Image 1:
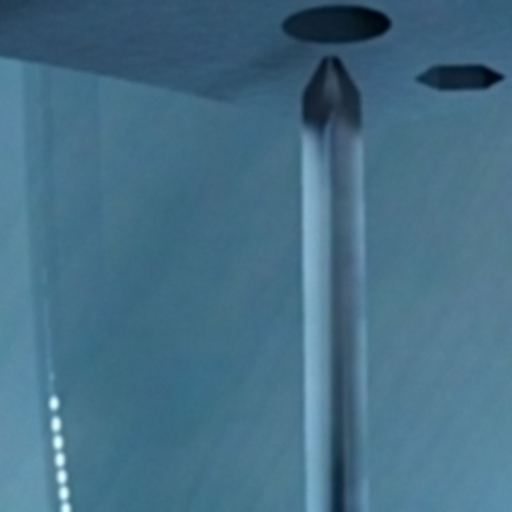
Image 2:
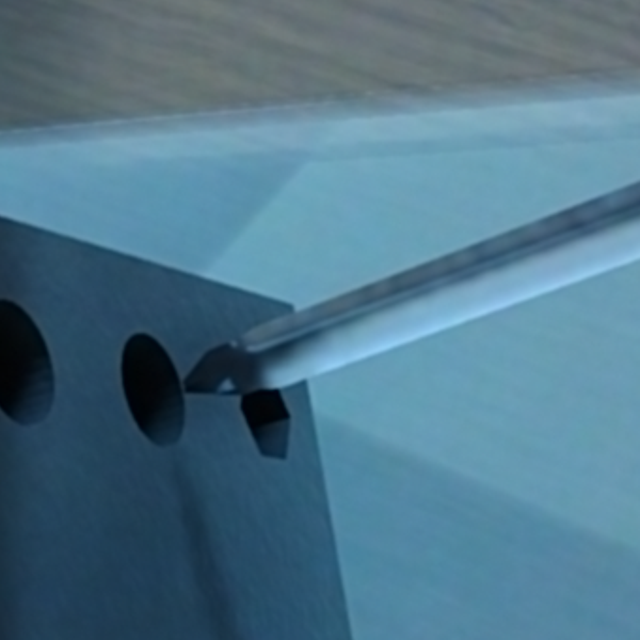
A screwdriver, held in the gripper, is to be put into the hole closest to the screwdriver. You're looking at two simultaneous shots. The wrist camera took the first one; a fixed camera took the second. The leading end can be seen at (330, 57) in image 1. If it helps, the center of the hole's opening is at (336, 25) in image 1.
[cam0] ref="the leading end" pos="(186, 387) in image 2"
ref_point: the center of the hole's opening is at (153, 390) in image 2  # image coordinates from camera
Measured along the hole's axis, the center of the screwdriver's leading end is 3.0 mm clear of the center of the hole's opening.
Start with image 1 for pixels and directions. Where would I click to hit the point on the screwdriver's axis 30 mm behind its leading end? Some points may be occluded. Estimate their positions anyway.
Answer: (336, 395)
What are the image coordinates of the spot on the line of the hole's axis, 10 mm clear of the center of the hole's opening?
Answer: (340, 131)
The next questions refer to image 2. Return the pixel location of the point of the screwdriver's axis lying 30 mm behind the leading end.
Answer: (534, 258)
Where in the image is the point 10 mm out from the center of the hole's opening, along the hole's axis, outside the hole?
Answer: (266, 357)
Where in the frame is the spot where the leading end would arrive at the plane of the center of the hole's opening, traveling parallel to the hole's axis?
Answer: (153, 397)
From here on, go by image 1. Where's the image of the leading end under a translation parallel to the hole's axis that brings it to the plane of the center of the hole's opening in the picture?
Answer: (329, 26)
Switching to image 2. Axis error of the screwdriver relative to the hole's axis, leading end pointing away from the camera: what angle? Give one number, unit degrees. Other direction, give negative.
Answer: 4
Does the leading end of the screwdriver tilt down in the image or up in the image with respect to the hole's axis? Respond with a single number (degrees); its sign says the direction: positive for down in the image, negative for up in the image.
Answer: 4
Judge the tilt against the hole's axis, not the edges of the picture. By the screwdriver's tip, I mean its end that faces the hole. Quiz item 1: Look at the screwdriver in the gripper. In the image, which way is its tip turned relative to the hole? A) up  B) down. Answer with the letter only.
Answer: B
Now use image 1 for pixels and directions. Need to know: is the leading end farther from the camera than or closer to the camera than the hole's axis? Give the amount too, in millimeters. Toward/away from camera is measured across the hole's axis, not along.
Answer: farther, 0.2 mm
